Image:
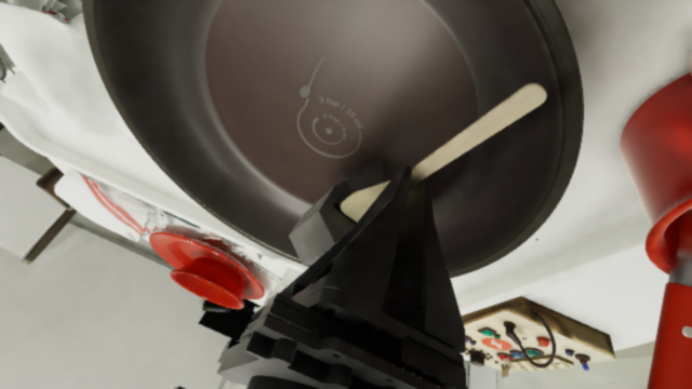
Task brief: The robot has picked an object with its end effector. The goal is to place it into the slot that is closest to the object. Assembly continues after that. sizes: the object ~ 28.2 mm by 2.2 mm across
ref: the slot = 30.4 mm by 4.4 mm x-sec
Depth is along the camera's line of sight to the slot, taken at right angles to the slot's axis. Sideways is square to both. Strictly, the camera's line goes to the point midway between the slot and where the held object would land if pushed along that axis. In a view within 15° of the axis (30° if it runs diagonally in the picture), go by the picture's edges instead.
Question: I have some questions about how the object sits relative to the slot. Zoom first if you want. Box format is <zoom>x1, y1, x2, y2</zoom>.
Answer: <zoom>270, 80, 470, 280</zoom>
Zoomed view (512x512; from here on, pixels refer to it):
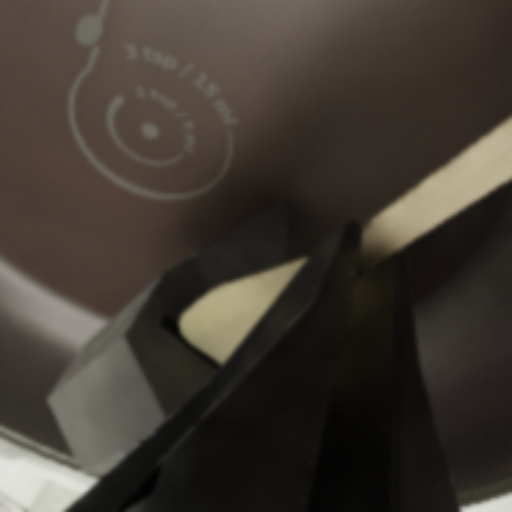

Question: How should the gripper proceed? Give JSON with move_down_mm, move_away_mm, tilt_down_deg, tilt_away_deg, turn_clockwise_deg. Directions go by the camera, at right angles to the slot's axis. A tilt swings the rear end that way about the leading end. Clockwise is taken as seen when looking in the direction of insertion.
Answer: {"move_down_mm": -0.7, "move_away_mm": -0.4, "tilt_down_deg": 1, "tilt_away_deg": 0, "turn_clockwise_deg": 7}

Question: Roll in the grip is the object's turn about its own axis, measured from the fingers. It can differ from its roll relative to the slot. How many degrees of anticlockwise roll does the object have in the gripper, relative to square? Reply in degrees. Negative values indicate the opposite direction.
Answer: -0.7

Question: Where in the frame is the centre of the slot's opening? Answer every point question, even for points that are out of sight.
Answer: x=205, y=353

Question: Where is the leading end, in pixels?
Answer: x=209, y=353

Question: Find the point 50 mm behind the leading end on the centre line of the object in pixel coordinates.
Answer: x=332, y=270

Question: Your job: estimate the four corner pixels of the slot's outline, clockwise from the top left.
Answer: x=165, y=312, x=250, y=381, x=244, y=393, x=159, y=323

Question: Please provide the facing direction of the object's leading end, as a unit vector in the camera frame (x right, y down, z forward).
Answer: [-0.52, 0.43, 0.74]

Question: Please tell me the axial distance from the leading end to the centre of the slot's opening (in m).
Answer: 0.0009 m

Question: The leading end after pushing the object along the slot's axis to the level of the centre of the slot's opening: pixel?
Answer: x=208, y=354

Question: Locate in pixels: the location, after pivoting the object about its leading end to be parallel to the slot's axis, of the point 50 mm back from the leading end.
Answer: x=332, y=272
